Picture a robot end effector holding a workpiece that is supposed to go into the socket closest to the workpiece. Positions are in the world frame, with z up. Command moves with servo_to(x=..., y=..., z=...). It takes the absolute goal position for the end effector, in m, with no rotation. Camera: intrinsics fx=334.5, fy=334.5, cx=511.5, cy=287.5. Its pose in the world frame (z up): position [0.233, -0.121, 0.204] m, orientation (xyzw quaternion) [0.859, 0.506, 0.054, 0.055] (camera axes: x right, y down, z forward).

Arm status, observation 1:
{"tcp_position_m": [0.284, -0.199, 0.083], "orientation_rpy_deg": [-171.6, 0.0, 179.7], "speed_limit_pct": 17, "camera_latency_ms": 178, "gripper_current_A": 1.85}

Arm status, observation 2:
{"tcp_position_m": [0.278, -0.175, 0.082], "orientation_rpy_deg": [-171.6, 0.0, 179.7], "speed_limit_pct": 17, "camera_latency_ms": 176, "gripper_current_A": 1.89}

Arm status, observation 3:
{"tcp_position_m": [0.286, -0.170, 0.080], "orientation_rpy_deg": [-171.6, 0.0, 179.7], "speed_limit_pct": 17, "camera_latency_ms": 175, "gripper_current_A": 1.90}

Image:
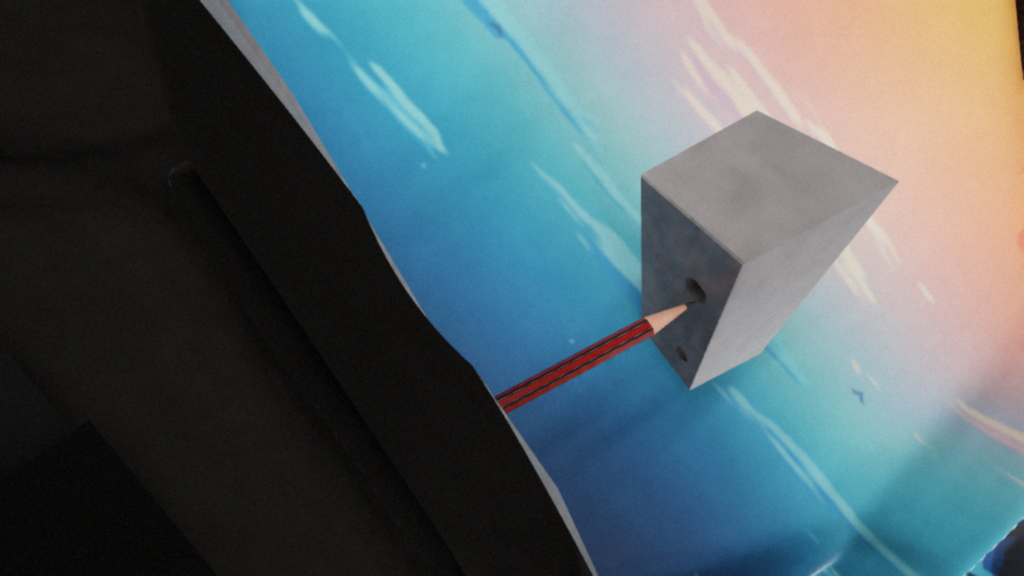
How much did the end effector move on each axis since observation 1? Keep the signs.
[0.002, 0.029, -0.003]

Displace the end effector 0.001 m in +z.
servo_to(x=0.286, y=-0.170, z=0.081)

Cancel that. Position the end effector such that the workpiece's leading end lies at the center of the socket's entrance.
servo_to(x=0.282, y=-0.169, z=0.081)
